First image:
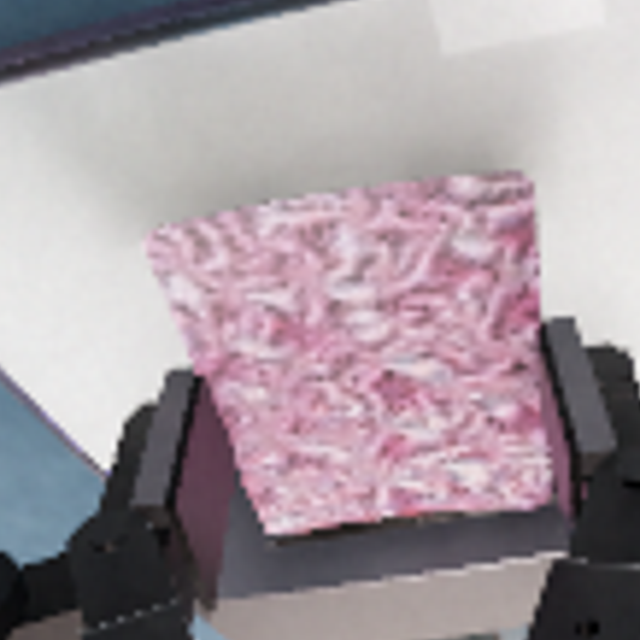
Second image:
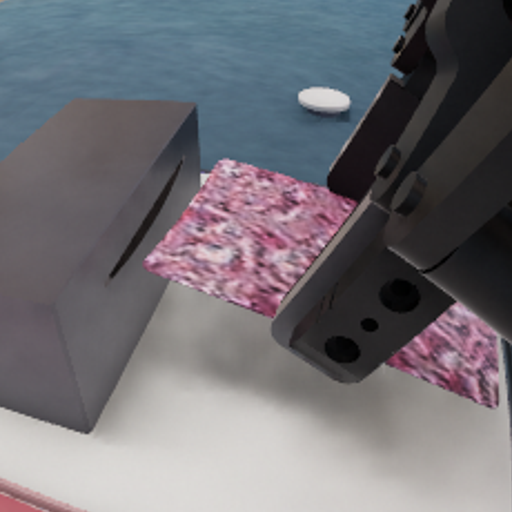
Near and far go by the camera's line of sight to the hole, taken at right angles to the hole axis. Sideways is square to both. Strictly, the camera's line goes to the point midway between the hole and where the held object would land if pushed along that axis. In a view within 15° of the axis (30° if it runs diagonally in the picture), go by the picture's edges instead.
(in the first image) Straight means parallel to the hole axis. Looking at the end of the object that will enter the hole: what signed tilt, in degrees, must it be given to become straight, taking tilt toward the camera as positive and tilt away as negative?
-5°
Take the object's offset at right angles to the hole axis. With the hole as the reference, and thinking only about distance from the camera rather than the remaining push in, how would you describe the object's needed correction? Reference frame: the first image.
Further from the camera
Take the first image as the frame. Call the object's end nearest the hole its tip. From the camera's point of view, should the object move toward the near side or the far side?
Toward the far side.
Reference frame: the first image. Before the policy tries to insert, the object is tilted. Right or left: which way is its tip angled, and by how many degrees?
Left, 8 degrees
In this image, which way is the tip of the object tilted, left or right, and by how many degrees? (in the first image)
Left, 8 degrees
